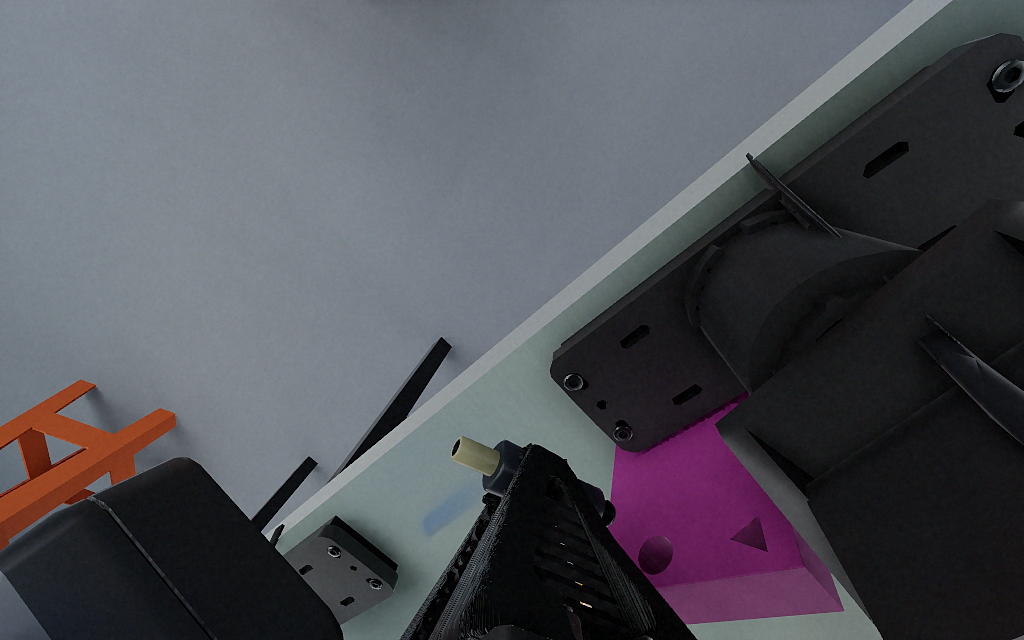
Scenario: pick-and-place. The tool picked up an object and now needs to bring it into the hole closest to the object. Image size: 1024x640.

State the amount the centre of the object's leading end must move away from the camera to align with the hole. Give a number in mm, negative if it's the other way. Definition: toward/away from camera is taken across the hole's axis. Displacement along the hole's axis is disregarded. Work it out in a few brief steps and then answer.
Leading end at [609, 514], hole at [655, 554]
Gap along the axis ≈ 28.4 mm
Pushed straight in, it lands at [654, 558]
Its miss has a component of 2.0 px towards the camera
Scale that way ≈ 2.12 px/mm
Offset = 2.0 / 2.12 = 0.9 mm
Answer: 0.9

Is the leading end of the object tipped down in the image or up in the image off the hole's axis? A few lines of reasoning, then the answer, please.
Leading end at [609, 514]
50 mm back along its center line: [499, 466]
If it were straight, that would be at [523, 429]
The difference has a component of 42.9 px down in the image
At about 2.86 px/mm, that's 42.9 / 2.86 = 15.0 mm
Its rear end leans asin(15.0 / 50) = 17° that way, so its leading end points up in the image
Answer: up

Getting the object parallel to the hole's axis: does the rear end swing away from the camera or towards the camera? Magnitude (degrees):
2° away
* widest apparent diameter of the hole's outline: 40 px
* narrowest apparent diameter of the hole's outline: 33 px
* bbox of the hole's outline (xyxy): [638, 535, 672, 574]
